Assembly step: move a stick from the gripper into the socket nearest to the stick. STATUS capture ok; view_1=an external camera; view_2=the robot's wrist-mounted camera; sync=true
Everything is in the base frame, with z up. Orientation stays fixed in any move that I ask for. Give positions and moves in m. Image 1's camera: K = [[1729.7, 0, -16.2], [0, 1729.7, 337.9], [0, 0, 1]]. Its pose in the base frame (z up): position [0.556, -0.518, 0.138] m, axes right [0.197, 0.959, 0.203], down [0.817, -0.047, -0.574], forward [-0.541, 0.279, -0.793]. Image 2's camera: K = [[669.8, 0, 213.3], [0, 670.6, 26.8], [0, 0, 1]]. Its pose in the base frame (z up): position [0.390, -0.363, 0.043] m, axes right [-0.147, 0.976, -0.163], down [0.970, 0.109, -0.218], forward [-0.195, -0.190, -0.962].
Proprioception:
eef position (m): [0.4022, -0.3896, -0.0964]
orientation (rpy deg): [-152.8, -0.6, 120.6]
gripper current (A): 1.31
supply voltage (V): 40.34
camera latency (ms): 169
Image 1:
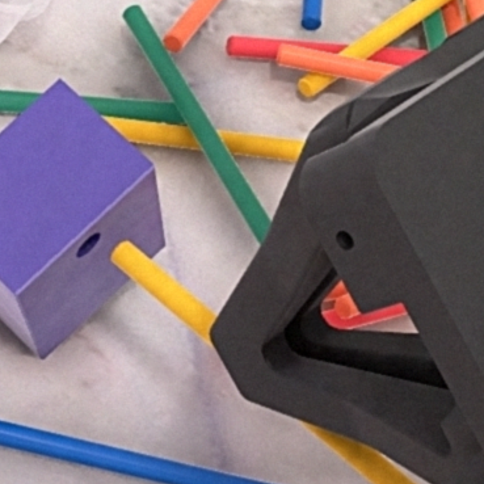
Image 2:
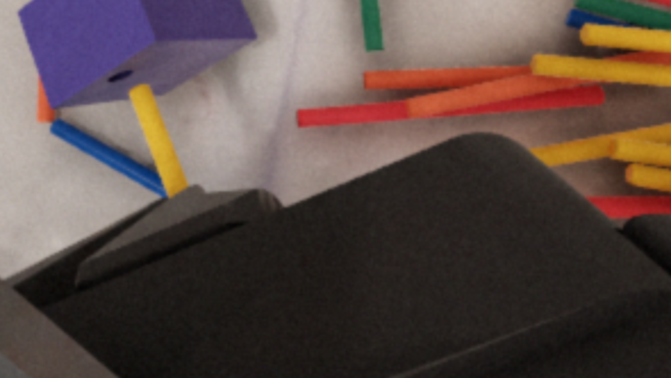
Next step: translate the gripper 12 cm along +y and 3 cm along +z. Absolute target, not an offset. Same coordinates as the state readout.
[0.4022, -0.2696, -0.0664]
